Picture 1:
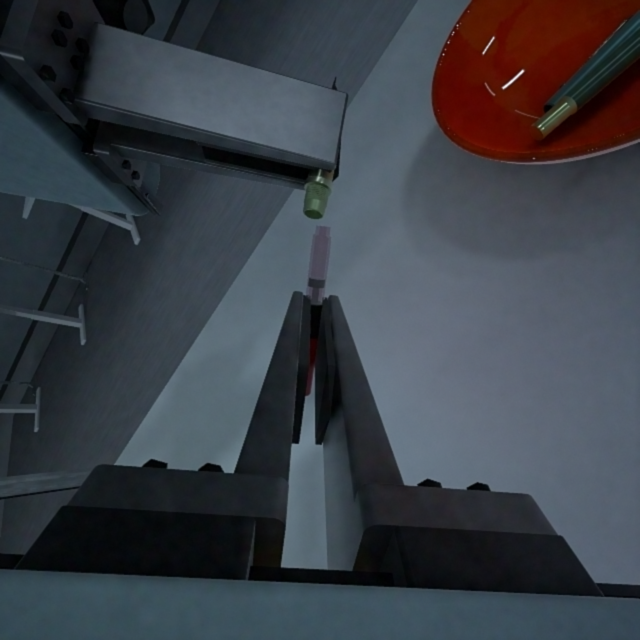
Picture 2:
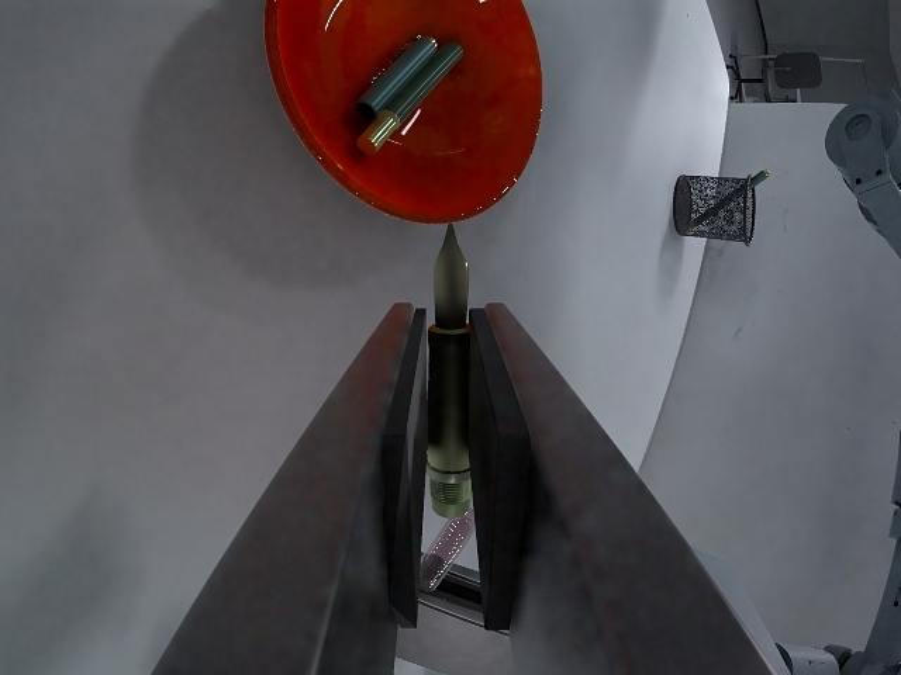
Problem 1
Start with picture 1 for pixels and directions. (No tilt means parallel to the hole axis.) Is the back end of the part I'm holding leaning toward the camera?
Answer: No.

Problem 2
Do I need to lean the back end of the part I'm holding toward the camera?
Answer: Yes.

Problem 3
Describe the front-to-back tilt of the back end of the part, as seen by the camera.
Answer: Leaning away from the camera

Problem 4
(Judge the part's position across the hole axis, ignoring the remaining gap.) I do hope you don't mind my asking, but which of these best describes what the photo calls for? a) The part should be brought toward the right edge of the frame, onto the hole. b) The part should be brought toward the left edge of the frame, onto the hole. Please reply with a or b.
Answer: b

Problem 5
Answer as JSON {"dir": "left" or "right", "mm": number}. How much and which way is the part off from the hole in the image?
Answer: {"dir": "right", "mm": 4.7}

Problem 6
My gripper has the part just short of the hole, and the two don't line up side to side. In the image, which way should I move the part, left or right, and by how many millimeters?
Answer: Left, 4.7 mm

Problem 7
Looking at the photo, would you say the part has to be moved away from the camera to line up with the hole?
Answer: Yes

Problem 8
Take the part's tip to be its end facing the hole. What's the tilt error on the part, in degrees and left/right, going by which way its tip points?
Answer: 5° left

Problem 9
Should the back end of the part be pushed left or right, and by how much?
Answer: Left, 5°
